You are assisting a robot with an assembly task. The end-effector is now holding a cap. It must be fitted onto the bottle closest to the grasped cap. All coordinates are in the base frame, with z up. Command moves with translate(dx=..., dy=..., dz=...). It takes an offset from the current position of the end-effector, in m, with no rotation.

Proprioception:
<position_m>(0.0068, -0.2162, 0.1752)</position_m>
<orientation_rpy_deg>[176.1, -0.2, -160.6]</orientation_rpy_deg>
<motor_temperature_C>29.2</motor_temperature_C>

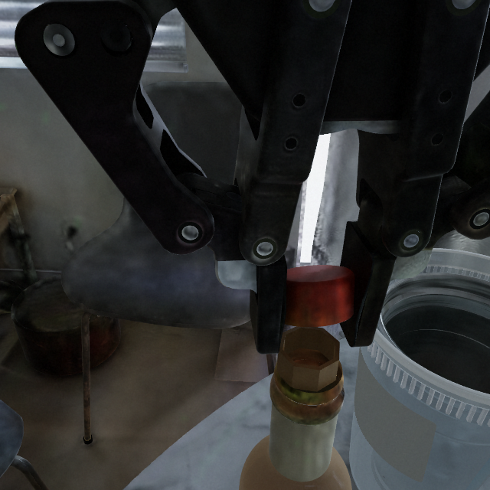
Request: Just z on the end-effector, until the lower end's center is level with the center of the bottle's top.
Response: translate(dx=0.0000, dy=0.0000, dz=-0.0131)
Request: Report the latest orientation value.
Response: [176.1, -0.2, -160.6]
